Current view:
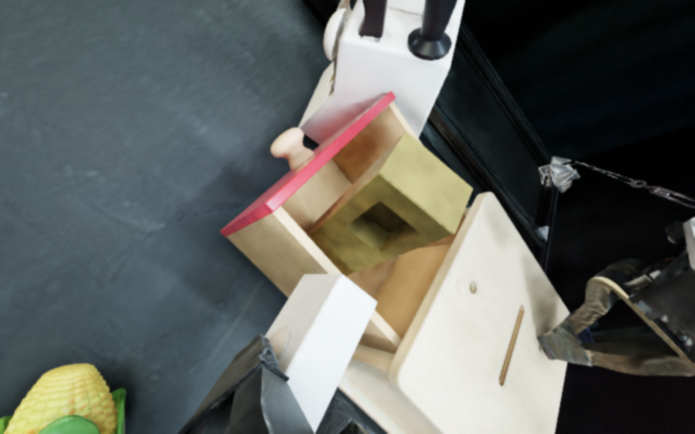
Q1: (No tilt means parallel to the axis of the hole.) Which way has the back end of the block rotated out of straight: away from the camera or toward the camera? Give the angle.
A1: Away from the camera, 3°
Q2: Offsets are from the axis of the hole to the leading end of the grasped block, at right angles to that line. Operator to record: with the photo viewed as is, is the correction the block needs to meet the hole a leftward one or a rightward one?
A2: Rightward
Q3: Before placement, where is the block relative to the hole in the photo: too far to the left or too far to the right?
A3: It's too far to the left.
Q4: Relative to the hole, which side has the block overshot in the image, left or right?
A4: Left
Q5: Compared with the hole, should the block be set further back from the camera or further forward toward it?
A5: Further forward
